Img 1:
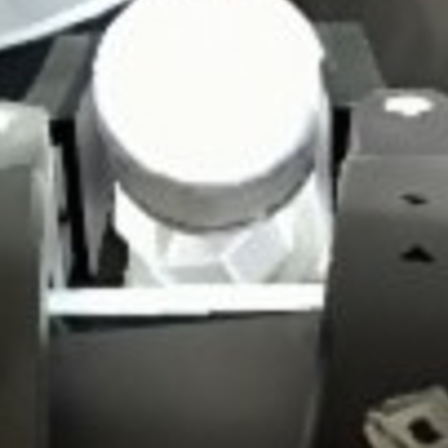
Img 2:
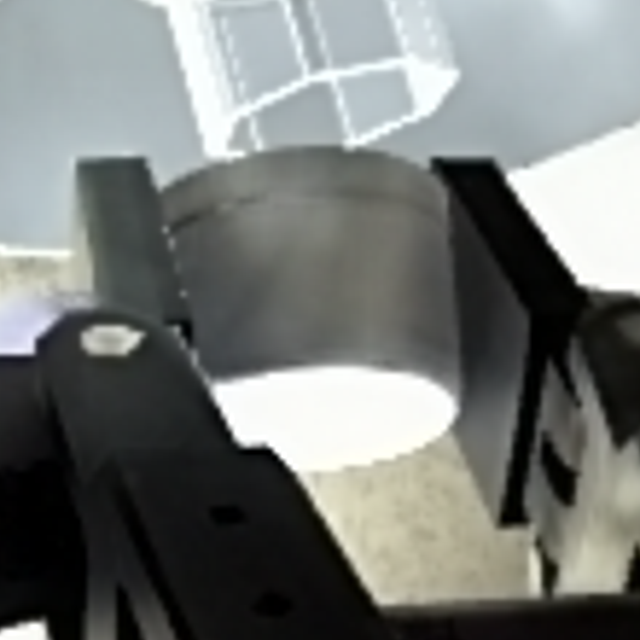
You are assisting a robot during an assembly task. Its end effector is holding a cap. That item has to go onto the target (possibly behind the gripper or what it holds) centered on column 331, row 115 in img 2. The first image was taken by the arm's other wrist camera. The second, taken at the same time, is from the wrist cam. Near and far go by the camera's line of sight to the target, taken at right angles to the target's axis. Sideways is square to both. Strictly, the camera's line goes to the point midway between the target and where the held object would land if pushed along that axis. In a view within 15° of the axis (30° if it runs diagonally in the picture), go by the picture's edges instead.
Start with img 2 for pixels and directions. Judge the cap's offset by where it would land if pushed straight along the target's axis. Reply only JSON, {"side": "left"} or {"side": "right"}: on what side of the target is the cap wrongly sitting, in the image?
{"side": "left"}
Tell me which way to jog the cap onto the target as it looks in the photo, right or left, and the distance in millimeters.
Right, 7 millimeters
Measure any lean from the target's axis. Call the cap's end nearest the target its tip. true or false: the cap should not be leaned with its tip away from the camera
true
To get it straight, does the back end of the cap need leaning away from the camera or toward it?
Away from the camera
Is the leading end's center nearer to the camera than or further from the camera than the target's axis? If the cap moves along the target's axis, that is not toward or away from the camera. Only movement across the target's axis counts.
Further
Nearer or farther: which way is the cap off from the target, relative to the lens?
Farther
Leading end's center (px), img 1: (213, 133)
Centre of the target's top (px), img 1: (191, 189)
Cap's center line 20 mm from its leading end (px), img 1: (208, 84)
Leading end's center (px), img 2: (292, 218)
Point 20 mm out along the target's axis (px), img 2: (384, 305)
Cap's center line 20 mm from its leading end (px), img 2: (308, 406)
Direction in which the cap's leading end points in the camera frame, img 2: [-0.01, -0.89, 0.45]
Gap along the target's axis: 0.8 cm
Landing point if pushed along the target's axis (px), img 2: (271, 141)
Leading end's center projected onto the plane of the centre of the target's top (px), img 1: (226, 157)
